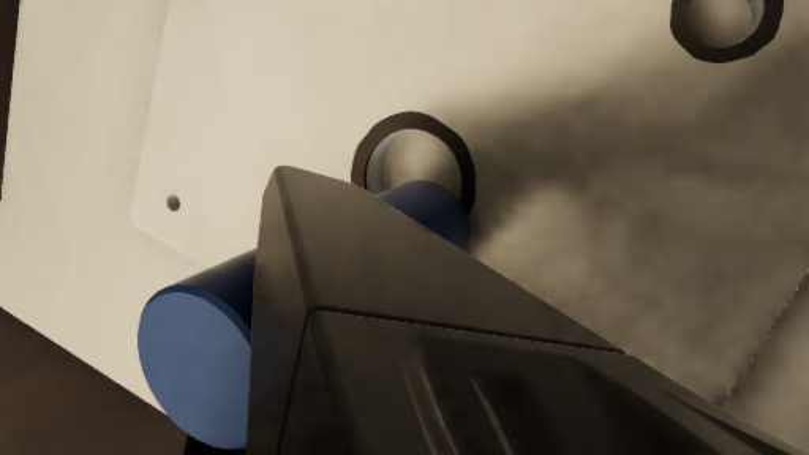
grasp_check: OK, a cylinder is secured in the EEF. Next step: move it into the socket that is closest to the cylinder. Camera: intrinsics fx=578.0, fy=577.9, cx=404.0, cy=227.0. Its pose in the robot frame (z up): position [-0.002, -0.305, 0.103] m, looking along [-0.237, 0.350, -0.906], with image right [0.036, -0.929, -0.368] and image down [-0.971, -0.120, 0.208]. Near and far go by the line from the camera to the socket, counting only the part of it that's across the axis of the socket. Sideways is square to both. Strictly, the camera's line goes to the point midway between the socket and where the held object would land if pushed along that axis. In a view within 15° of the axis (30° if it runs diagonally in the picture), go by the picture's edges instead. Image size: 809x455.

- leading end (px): (424, 228)
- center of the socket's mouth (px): (411, 182)
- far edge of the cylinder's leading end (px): (386, 245)
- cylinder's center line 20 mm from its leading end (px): (362, 267)
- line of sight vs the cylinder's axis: 29°
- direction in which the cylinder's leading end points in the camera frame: [0.44, -0.26, 0.86]
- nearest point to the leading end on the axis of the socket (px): (407, 183)
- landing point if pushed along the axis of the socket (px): (427, 226)
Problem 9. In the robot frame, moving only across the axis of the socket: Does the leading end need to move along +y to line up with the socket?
yes
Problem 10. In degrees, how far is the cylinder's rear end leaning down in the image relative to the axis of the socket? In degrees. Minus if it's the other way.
+1
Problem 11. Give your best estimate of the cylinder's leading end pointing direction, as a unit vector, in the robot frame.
[0.06, -0.08, -0.99]
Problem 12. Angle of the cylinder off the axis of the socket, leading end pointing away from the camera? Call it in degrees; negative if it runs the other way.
-6
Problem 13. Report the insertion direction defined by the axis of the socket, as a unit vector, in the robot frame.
[0.00, 0.00, -1.00]
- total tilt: 6°
